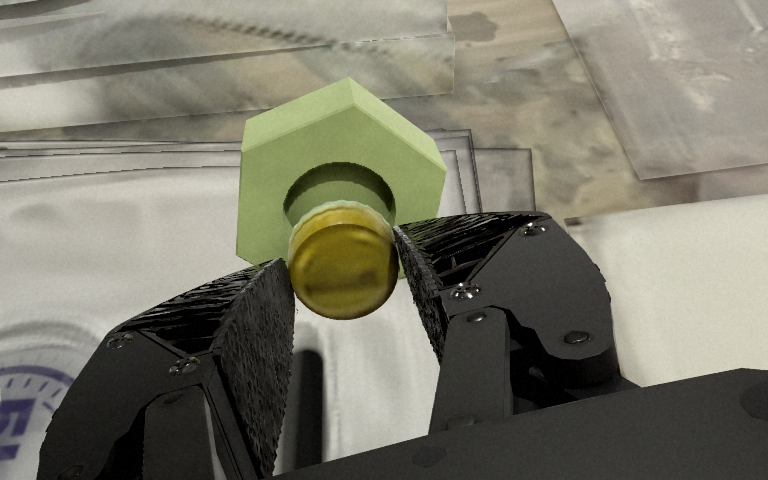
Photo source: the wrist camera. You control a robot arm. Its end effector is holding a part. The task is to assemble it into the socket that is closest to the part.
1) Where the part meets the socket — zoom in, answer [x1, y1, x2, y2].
[220, 110, 470, 360]
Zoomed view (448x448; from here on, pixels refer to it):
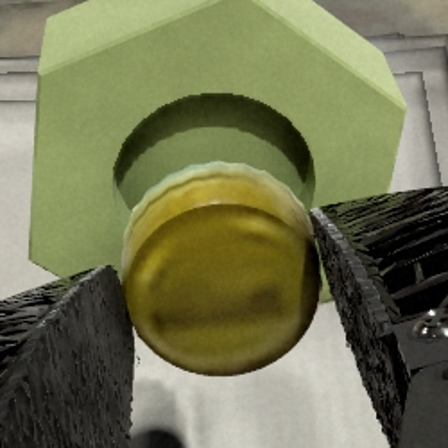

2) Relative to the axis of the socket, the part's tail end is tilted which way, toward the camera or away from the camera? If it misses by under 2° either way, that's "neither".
Toward

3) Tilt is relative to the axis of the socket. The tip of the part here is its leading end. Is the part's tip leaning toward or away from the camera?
It's leaning away from the camera.

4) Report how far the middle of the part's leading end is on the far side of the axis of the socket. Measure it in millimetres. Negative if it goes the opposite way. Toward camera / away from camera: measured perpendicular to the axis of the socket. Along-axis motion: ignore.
1.6

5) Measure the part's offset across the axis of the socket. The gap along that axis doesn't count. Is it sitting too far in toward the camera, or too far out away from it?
Too far out away from it

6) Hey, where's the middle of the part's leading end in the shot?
(219, 251)

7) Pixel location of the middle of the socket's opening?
(214, 186)

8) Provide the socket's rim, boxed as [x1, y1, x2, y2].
[111, 92, 316, 272]

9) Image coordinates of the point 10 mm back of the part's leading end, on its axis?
(222, 281)

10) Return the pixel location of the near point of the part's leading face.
(208, 161)

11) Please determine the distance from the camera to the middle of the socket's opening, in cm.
19.5 cm

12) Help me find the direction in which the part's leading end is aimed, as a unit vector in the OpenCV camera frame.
[-0.10, -0.41, 0.91]

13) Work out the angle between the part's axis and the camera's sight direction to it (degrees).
25°

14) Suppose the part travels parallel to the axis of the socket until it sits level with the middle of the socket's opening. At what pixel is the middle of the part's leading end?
(212, 195)
